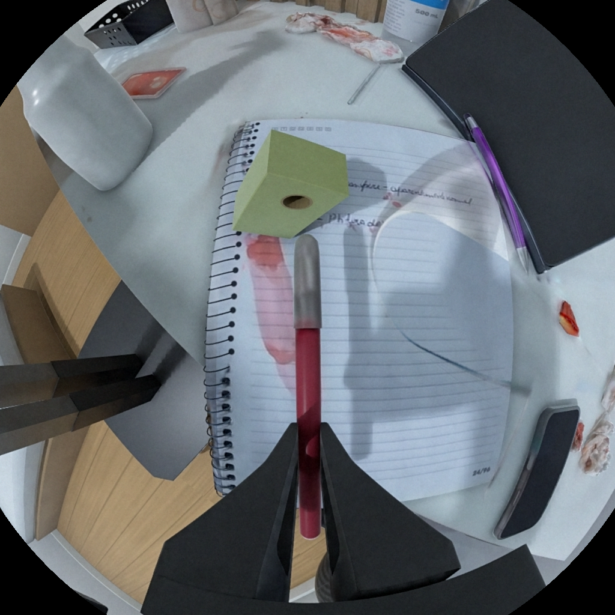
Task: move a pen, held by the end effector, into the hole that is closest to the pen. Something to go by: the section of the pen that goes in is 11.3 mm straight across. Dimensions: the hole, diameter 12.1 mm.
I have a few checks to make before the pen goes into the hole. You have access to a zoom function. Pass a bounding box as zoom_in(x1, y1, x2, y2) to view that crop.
zoom_in(200, 170, 400, 370)
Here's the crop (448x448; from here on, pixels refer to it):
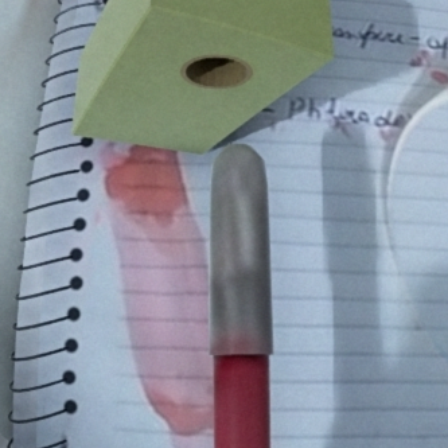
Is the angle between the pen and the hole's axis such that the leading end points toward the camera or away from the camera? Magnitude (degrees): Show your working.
If it were straight, the pen would be seen about 68° from end-on
It's seen about 66° from end-on
Its rear end leans 68 - 66 = 2° toward the camera, so its leading end points away from the camera
=> Away, 2 deg
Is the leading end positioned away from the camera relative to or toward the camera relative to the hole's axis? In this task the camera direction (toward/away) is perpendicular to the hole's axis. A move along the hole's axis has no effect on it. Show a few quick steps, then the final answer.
Leading end at [238, 146], hole at [216, 72]
Gap along the axis ≈ 13.9 mm
Pushed straight in, it lands at [238, 85]
Its miss has a component of 12.1 px away from the camera
Scale that way ≈ 2.33 px/mm
Offset = 12.1 / 2.33 = 5.2 mm
=> Away
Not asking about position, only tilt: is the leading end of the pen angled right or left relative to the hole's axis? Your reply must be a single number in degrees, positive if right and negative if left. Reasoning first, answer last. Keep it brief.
Leading end at [238, 146]
50 mm back along its center line: [242, 407]
If it were straight, that would be at [238, 406]
The difference has a component of 3.8 px right
At about 5.47 px/mm, that's 3.8 / 5.47 = 0.7 mm
Its rear end leans asin(0.7 / 50) = 1° that way, so its leading end points left
=> -1
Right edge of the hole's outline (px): [247, 73]
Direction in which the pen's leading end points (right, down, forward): [-0.01, -0.99, 0.13]
